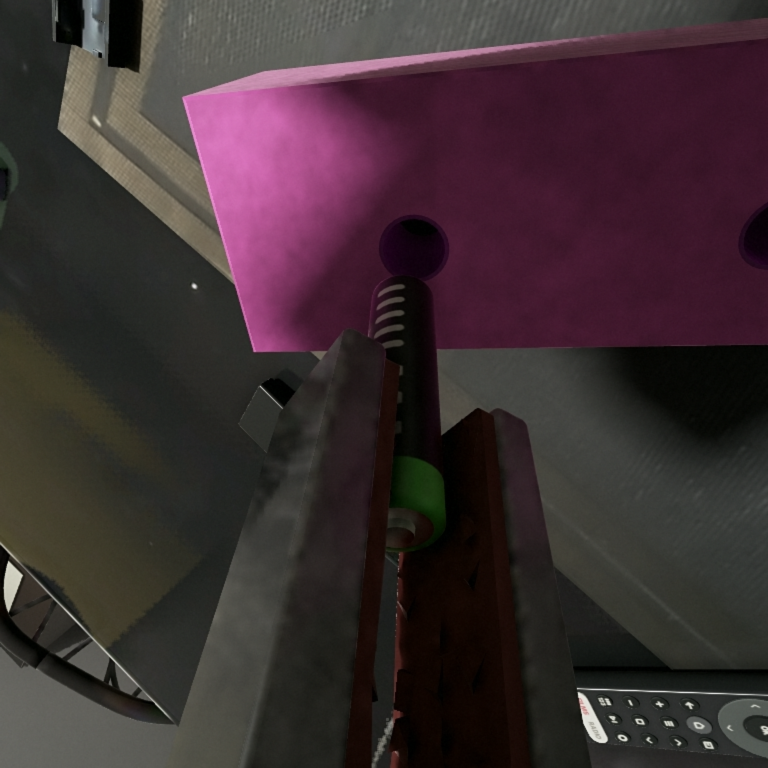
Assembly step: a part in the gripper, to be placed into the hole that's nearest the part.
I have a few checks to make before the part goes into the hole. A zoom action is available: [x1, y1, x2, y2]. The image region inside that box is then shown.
[310, 100, 690, 480]
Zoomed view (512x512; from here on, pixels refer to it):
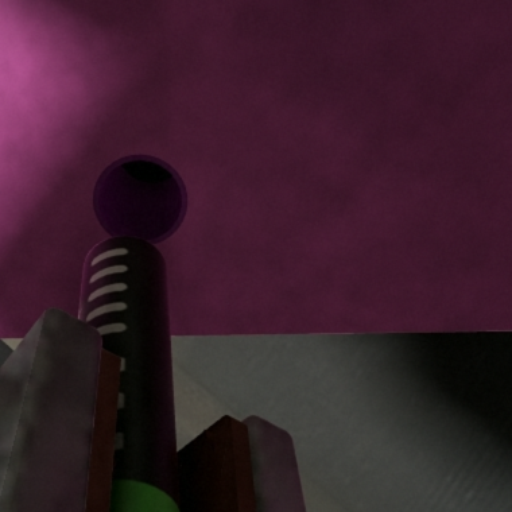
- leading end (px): [124, 269]
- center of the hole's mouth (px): [139, 202]
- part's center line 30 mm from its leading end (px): [120, 451]
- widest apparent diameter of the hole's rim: 83 px
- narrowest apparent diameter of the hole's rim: 80 px
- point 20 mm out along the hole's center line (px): [127, 258]
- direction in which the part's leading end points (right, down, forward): [0.04, -0.67, 0.74]
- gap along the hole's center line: 0.0275 m
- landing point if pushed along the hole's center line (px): [142, 189]
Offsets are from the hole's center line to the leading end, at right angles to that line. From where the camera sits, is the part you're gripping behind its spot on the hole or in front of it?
In front
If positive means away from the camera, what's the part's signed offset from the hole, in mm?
-2.1 mm
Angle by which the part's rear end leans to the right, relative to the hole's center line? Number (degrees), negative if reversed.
+6.2
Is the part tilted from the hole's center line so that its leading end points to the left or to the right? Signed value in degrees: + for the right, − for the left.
-6.2
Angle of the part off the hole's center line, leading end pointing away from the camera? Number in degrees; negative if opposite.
-5.6
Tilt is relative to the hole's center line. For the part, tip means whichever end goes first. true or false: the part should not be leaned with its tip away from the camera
false
